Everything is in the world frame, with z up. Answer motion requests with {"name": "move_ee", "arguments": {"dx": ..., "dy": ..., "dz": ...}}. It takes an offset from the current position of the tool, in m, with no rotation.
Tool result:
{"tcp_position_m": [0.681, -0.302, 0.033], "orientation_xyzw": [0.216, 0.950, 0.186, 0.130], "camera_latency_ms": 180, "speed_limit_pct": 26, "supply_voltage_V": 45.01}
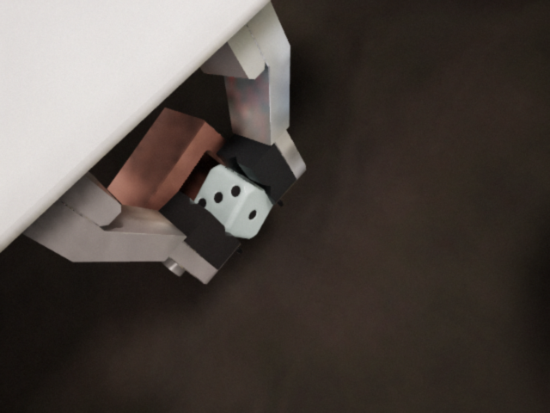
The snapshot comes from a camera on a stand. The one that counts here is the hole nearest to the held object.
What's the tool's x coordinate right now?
0.681
